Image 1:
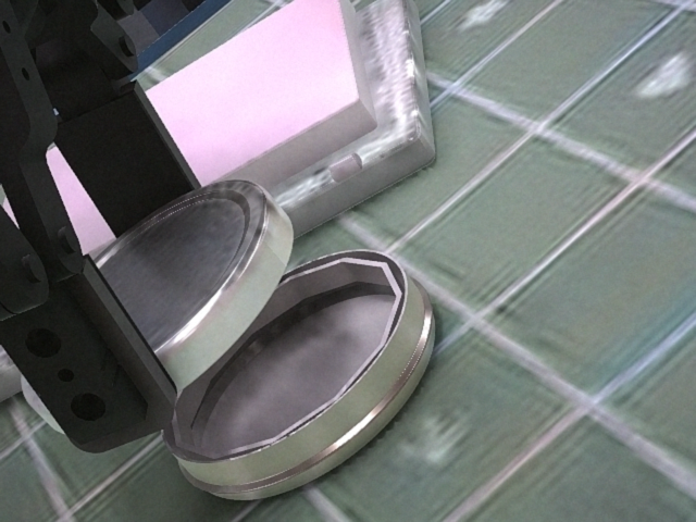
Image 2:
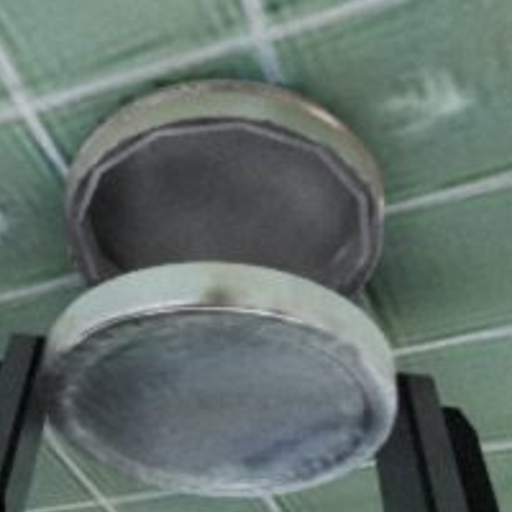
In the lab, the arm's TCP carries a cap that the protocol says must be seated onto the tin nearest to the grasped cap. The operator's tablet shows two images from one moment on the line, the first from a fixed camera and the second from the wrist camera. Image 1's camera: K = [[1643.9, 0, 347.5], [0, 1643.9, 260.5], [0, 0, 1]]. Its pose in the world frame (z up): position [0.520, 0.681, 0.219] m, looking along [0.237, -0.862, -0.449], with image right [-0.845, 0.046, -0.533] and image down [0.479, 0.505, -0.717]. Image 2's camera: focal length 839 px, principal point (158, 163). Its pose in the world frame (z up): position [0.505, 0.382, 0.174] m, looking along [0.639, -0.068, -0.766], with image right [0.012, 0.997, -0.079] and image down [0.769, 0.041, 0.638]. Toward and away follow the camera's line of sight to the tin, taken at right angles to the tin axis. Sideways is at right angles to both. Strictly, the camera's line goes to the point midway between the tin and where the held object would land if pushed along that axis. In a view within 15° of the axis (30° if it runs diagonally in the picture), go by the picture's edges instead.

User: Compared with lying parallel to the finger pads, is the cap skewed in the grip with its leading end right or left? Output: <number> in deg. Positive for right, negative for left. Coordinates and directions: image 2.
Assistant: 0

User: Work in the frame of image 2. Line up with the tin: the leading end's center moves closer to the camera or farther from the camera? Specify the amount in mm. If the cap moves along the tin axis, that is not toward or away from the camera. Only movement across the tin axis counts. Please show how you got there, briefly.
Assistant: Image 2: leading end at (216, 374), tin at (221, 242)
Image 1: leading end at (167, 316), tin at (281, 351)
Let g be the gap along the axis, d the offset away from image 2's camera, and s the offset to the right in image 2
s ≈ 0.0 mm
In image 2 it looks 25.6 mm out along the axis: 0.71 g + 0.71 d = 25.6
In image 1 it looks -14.3 mm across the axis (right is positive): -0.95 d - 0.32 s = -14.3
Solving: g = 21.0 mm, d = 15.1 mm
So: closer, 15.1 mm

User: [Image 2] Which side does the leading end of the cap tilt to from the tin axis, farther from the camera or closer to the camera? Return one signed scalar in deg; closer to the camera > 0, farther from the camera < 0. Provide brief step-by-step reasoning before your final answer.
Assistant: If it were straight, the cap would be seen about 54° from end-on
It's seen about 57° from end-on
Its back end leans 57 - 54 = 3° farther from the camera, so its leading end points closer to the camera
So: 3
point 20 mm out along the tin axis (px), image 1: (229, 285)
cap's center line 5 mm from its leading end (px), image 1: (152, 300)
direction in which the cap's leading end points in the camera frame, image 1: [0.57, 0.69, 0.43]
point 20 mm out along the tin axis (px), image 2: (218, 319)
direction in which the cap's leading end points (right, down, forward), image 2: [0.08, -0.68, 0.73]
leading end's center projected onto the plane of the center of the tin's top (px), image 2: (219, 292)
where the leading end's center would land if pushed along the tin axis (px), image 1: (223, 384)

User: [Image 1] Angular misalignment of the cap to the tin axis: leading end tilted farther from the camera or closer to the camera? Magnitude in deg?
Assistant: closer, 1°

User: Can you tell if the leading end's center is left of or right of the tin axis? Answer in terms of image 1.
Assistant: left

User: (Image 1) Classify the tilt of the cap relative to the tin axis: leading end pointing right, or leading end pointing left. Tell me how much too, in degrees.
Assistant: right, 3°

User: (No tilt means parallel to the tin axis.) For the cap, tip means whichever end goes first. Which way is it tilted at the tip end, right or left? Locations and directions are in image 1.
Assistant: right
